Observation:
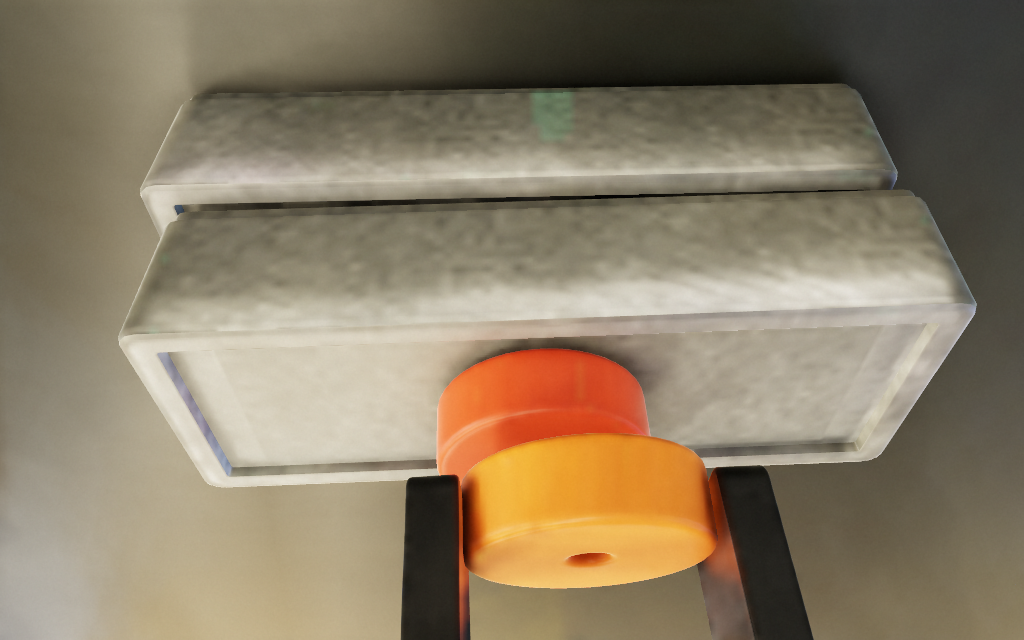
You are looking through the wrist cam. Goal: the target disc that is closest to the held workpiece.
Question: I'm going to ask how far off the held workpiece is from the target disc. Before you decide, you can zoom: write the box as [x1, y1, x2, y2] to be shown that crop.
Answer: [230, 20, 850, 640]
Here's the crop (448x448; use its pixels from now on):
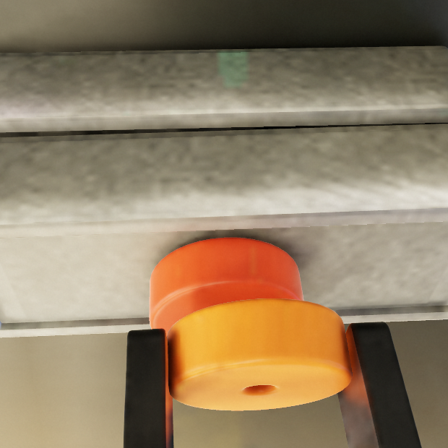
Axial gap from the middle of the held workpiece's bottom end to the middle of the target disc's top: 8.0 mm
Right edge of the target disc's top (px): (306, 319)
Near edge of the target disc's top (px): (223, 283)

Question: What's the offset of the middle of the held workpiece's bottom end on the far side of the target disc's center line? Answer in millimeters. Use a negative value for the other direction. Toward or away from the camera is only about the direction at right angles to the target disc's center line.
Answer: -12.0

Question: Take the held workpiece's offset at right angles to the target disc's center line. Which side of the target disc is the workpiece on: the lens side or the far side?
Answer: the lens side
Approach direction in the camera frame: [-0.03, -0.79, 0.61]
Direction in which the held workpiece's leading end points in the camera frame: [-0.05, -0.86, 0.50]

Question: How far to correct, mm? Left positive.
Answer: 5.4 mm
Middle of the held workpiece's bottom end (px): (254, 330)
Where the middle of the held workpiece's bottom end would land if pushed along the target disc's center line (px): (251, 294)
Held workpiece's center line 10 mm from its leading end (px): (259, 382)
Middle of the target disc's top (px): (227, 324)

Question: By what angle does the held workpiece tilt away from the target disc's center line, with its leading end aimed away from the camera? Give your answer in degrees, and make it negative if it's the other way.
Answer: -8

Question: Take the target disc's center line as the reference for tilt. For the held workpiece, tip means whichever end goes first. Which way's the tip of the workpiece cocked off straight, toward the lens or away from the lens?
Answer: Toward

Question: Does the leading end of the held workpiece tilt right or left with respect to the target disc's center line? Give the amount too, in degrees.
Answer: 0 deg
